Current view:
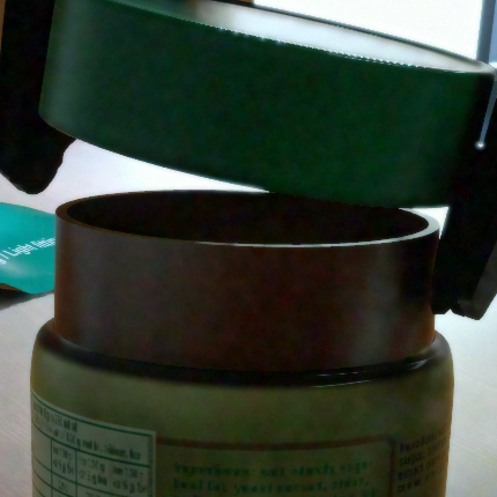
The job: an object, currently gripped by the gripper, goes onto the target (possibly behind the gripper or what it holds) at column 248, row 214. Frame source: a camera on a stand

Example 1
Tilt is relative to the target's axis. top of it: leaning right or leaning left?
right
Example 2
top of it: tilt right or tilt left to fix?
left
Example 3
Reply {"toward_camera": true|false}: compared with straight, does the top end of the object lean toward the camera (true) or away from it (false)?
{"toward_camera": true}
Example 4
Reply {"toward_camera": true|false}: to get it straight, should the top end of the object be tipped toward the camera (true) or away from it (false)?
{"toward_camera": false}
